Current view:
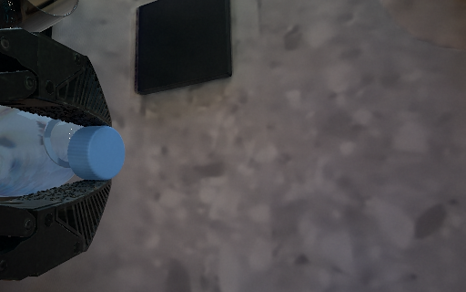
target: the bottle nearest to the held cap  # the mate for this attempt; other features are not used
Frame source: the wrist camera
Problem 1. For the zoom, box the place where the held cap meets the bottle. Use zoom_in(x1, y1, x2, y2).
zoom_in(20, 80, 150, 210)
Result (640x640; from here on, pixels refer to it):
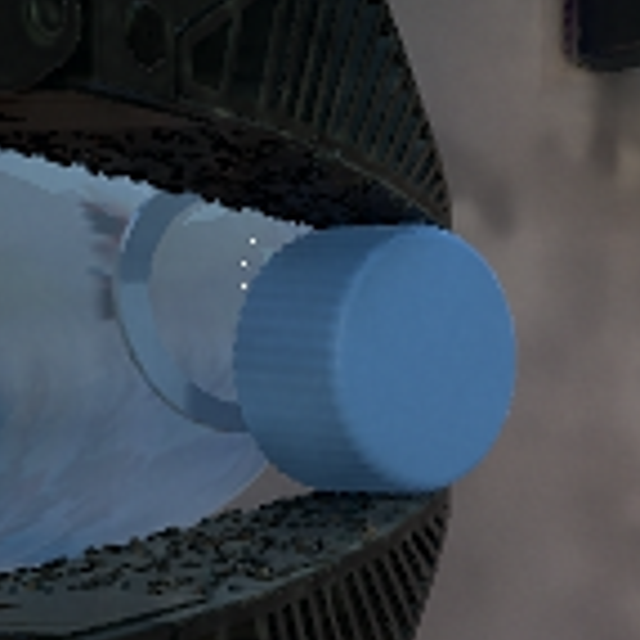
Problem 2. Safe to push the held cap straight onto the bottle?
Not yet. Tilt the held cap's rear end 6 degrees up in the image and 3 degrees closer to the camera, pivoting on its leading end. Move the held cap 8.7 mm up in the image and 1.6 mm farther from the camera. Then guide it straight on.
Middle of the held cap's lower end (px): x=338, y=359
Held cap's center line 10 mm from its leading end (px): x=407, y=358
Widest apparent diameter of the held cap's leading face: 263 px
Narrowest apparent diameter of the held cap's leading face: 197 px
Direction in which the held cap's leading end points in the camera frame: [-0.94, 0.02, 0.34]
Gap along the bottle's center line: 4.8 mm
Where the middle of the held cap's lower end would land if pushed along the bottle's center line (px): x=308, y=363
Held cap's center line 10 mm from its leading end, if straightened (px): x=402, y=350
